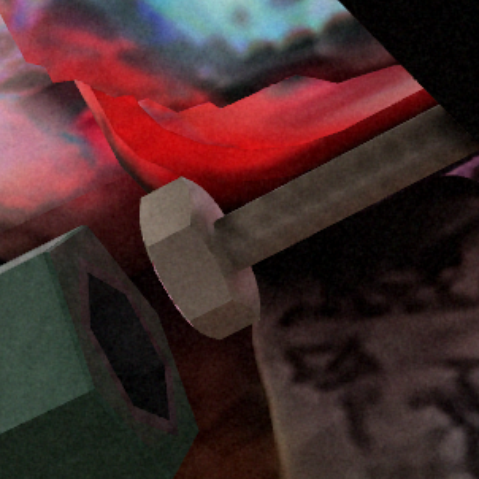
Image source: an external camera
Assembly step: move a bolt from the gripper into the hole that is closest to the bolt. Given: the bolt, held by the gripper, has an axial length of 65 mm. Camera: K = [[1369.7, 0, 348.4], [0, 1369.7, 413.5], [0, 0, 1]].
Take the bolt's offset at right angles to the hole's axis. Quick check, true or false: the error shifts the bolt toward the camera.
True
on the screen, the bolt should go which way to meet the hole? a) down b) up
a
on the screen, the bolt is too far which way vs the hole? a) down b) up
b
